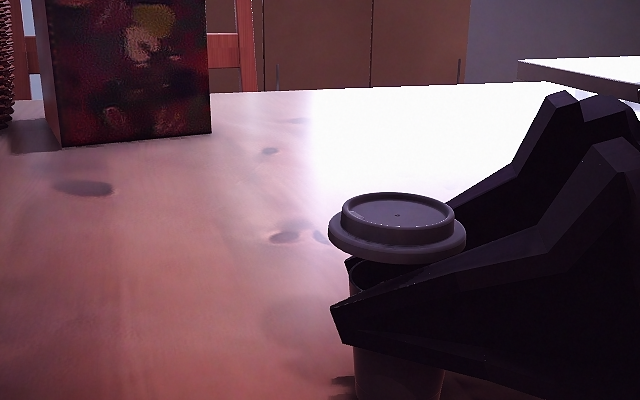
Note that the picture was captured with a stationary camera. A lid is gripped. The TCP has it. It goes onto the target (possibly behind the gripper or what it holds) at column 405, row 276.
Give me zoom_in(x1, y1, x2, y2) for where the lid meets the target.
zoom_in(320, 110, 550, 340)
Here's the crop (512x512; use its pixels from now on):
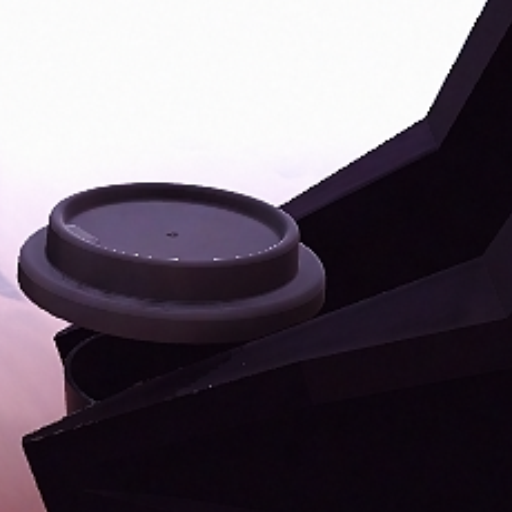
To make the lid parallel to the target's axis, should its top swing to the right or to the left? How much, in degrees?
1° left
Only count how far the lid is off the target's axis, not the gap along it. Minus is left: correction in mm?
3.1 mm
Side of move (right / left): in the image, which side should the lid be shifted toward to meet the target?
Right
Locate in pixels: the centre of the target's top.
x=189, y=371
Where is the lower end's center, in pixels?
x=169, y=282
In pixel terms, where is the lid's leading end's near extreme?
x=164, y=343
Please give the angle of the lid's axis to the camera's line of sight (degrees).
69
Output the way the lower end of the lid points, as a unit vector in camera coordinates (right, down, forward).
[-0.03, 0.95, 0.32]
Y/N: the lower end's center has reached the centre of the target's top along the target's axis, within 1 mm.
No
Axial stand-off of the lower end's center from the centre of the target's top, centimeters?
1.16 cm
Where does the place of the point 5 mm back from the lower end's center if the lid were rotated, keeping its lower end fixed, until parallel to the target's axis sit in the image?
x=171, y=243
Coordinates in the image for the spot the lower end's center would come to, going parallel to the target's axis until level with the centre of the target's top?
x=164, y=370
